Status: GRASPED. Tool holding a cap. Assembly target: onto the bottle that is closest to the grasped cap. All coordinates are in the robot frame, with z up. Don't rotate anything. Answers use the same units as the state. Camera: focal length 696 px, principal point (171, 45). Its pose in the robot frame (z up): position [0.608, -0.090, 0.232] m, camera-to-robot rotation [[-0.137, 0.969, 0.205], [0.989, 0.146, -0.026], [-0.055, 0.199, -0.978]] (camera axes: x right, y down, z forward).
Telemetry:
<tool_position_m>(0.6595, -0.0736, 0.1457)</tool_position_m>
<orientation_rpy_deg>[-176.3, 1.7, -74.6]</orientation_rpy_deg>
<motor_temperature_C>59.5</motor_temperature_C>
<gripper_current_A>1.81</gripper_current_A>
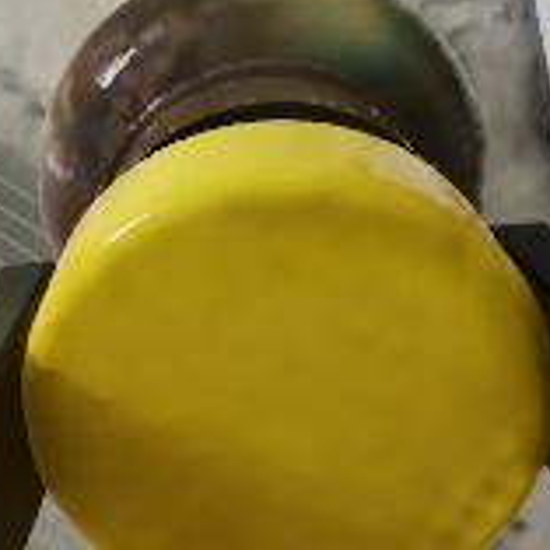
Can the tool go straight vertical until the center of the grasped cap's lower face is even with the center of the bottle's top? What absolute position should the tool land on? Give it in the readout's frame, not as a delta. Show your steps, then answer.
Now at (0.6595, -0.0736, 0.1457)
Move by (0.0000, 0.0000, -0.0065)
x: 0.6595 + 0.0000 = 0.6595
y: -0.0736 + 0.0000 = -0.0736
z: 0.1457 - 0.0065 = 0.1392
Final answer: (0.6595, -0.0736, 0.1392)
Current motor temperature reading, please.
59.5 C
